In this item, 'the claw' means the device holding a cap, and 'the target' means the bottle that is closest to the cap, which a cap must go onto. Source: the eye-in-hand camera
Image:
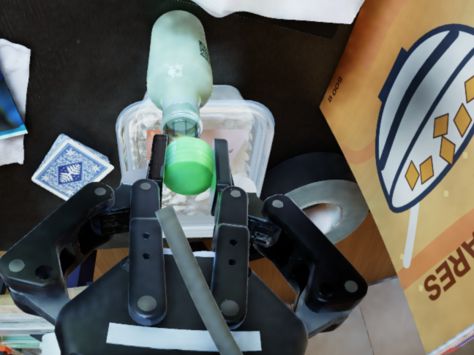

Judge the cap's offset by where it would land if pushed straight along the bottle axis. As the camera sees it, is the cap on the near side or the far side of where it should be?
the near side
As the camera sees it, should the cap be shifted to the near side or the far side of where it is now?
the far side
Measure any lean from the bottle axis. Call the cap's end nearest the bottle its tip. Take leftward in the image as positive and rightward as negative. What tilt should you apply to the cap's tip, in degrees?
4°
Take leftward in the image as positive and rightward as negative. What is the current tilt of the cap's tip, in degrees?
-4°
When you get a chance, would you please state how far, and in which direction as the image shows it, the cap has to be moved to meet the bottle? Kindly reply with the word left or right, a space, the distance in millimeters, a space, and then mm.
left 3.6 mm
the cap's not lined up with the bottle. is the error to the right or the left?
to the right
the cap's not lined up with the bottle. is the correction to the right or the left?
to the left
